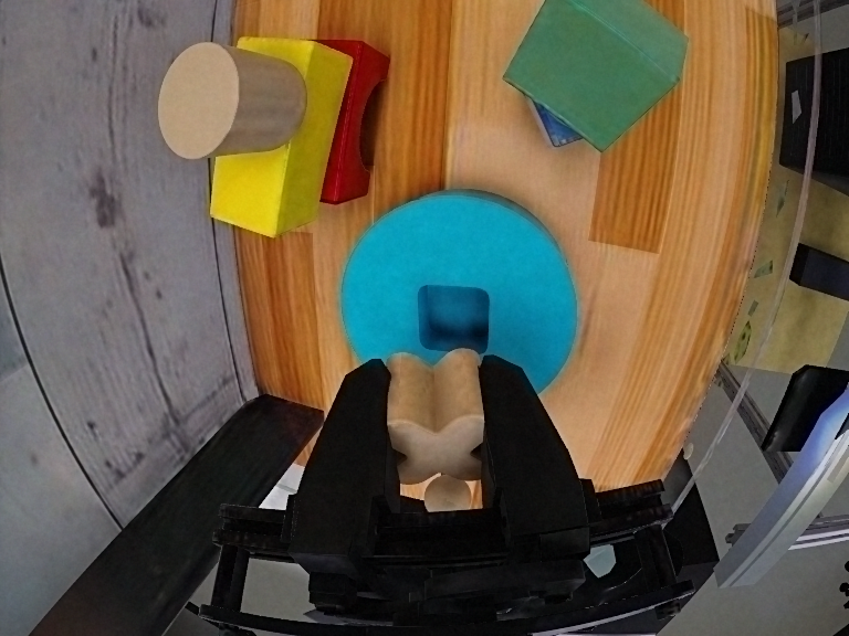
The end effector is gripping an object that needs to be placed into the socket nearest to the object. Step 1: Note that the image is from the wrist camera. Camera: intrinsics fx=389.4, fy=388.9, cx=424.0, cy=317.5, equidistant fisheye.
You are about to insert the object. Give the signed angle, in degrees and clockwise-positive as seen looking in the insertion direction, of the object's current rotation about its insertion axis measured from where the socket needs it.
-2°
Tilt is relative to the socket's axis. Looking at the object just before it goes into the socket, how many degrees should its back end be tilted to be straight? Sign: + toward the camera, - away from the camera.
+3°
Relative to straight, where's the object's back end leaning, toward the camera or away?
It's leaning away from the camera.
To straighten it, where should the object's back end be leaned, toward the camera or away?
It should be leaned toward the camera.
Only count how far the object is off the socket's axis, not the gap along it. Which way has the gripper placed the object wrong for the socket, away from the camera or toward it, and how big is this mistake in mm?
Away from the camera, 2.5 mm.
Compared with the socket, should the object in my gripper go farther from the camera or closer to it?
It should go closer to the camera.
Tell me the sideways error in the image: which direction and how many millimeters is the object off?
Right, 2.7 mm
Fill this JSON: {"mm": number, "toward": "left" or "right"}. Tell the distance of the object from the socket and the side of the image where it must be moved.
{"mm": 2.7, "toward": "left"}
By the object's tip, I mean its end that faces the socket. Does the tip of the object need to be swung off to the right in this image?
Yes.
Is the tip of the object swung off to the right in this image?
No.
